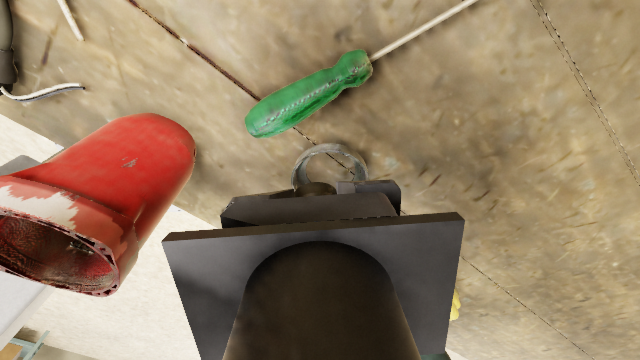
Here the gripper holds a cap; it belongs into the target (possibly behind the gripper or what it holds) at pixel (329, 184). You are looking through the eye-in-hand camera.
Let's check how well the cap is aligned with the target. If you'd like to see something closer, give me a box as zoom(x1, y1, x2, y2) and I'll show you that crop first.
zoom(220, 70, 400, 250)
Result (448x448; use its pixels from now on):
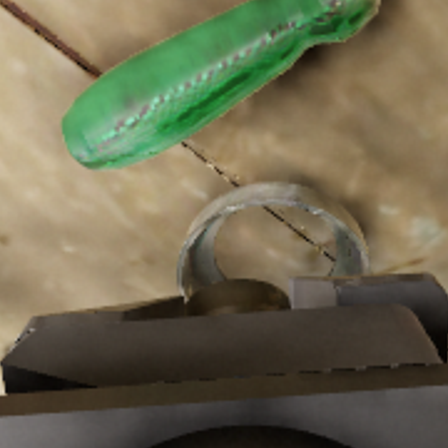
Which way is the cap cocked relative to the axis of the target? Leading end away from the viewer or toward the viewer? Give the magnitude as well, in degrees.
toward, 17 degrees
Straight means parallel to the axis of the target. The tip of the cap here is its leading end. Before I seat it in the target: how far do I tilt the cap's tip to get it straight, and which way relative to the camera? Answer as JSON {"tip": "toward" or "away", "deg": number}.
{"tip": "away", "deg": 17}
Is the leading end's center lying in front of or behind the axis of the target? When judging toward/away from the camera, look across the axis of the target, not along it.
in front
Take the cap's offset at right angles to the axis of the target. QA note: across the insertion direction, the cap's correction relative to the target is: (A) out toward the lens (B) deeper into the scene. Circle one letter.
B
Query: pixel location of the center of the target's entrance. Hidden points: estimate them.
(273, 283)
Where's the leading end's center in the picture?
(237, 307)
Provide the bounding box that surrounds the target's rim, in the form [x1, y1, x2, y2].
[182, 205, 366, 349]
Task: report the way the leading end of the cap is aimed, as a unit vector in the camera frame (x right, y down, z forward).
[-0.06, -0.82, 0.57]
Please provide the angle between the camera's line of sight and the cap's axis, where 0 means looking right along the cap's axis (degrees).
58 degrees
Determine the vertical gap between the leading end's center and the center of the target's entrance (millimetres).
18 mm
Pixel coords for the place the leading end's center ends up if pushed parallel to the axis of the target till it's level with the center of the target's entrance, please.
(241, 271)
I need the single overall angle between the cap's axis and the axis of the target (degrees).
18 degrees
